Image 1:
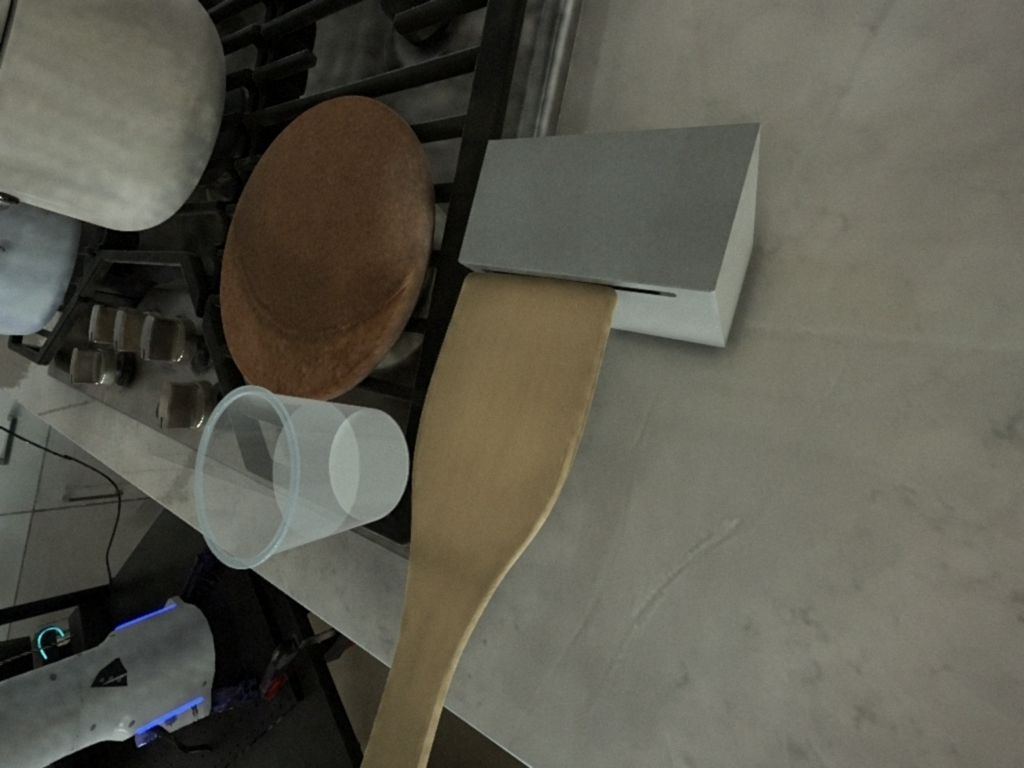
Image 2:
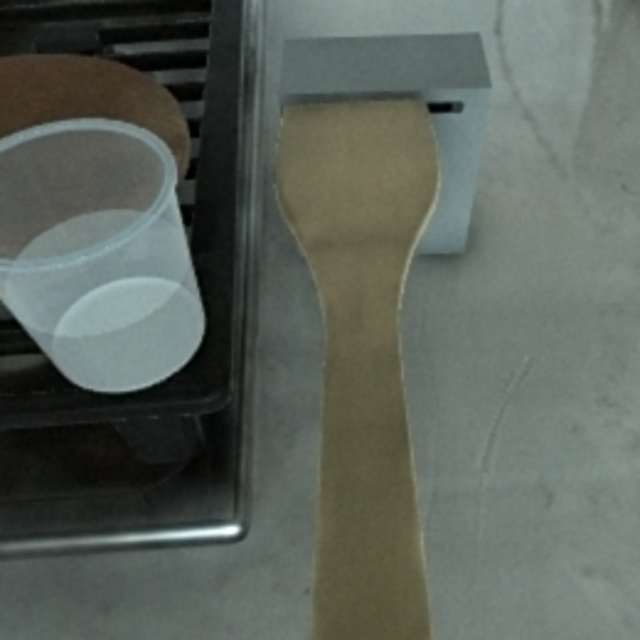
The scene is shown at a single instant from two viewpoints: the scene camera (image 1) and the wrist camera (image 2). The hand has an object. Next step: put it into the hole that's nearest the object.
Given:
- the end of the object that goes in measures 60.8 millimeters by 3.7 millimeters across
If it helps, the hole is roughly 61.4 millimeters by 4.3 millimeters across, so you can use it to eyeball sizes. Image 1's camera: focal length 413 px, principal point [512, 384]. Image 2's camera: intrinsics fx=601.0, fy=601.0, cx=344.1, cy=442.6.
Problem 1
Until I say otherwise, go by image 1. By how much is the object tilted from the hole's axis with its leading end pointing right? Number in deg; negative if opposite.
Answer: 1.2
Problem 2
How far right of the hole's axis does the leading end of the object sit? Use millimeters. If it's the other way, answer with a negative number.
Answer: -11
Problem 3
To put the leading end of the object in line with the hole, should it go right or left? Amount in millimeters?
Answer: right, 11 mm
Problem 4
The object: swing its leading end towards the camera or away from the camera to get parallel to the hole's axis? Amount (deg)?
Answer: towards, 4.3°
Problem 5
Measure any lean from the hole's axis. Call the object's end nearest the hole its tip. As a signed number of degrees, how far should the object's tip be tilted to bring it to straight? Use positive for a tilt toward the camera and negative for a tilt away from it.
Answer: +4.3°
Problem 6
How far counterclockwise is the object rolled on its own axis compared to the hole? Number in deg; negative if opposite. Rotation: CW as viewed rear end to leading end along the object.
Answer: 0.6
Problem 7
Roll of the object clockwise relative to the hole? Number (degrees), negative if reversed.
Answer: -0.6
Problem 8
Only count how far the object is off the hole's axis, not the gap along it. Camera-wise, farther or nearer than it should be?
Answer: Farther
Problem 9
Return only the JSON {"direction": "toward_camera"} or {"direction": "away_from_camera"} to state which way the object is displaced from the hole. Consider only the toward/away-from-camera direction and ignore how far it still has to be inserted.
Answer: {"direction": "away_from_camera"}
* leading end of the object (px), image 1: [536, 277]
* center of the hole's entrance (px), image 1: [568, 281]
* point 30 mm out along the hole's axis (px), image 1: [545, 367]
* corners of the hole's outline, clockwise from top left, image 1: [490, 270], [659, 291], [661, 295], [496, 274]
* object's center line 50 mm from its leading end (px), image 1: [496, 417]
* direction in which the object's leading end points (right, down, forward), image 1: [0.28, -0.96, 0.04]
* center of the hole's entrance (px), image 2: [379, 109]
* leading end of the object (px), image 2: [354, 104]
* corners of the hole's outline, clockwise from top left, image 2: [307, 106], [453, 102], [451, 112], [307, 116]
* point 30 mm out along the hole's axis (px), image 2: [381, 151]
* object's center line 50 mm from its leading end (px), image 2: [356, 168]
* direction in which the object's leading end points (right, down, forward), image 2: [-0.01, -0.81, 0.59]
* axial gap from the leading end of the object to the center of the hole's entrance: 1 mm
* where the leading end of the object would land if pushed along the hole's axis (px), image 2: [354, 103]
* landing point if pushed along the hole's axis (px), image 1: [537, 275]
